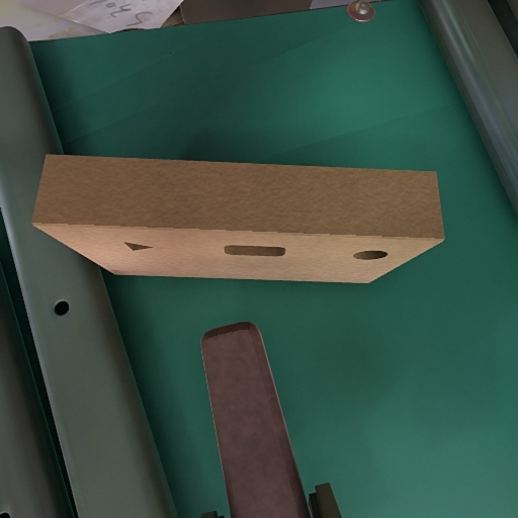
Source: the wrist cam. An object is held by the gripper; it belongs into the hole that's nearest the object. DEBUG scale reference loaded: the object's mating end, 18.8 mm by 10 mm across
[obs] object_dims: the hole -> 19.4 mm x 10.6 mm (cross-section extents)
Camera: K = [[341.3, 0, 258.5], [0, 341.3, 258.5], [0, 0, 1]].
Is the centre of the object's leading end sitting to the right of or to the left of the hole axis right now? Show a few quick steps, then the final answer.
Leading end at (227, 325), hole at (254, 251)
Gap along the axis ≈ 22.9 mm
Pushed straight in, it lands at (231, 254)
Its miss has a component of 23.1 px to the left
Scale that way ≈ 3.11 px/mm
Offset = 23.1 / 3.11 = 7.4 mm
Final answer: left
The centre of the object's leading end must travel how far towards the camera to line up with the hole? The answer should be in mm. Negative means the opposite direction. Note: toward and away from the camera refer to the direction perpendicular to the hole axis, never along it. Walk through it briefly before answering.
Leading end at (227, 325), hole at (254, 251)
Gap along the axis ≈ 22.9 mm
Pushed straight in, it lands at (231, 254)
Its miss has a component of 4.0 px further from the camera
Scale that way ≈ 0.88 px/mm
Offset = 4.0 / 0.88 = 4.5 mm
Final answer: 4.5
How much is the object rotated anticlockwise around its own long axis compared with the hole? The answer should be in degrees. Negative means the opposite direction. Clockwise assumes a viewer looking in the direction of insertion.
7
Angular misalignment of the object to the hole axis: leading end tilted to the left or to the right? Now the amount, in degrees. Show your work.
Leading end at (227, 325)
50 mm back along its center line: (267, 504)
If it were straight, that would be at (218, 512)
The difference has a component of 48.3 px to the right
At about 3.66 px/mm, that's 48.3 / 3.66 = 13.2 mm
Its tail end leans asin(13.2 / 50) = 15° that way, so its leading end points to the left
Final answer: 15 degrees left
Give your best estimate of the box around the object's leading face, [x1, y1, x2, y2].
[200, 318, 253, 331]
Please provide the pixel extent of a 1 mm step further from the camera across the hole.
0.9
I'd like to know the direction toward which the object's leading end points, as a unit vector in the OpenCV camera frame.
[-0.24, -0.94, 0.23]
